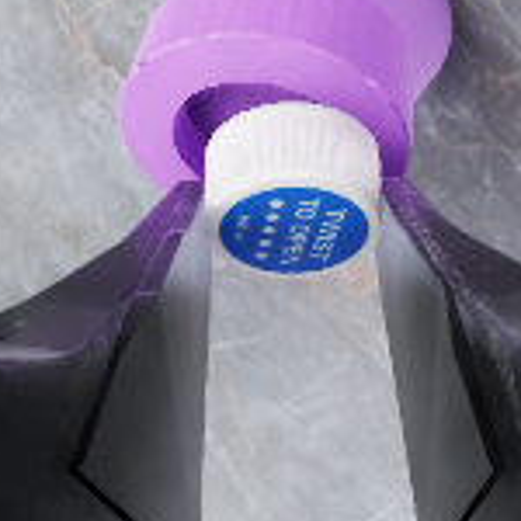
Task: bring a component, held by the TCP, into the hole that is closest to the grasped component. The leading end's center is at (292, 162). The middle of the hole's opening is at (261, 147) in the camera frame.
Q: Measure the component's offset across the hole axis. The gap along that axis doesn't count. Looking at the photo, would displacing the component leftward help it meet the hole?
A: Yes

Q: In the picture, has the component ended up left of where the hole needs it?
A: No

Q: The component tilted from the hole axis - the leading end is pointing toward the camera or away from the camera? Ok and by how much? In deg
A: 2° away
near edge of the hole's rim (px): (272, 84)
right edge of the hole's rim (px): (350, 165)
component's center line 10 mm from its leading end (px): (293, 206)
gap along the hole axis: 2.5 mm
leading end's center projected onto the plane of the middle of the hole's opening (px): (294, 151)
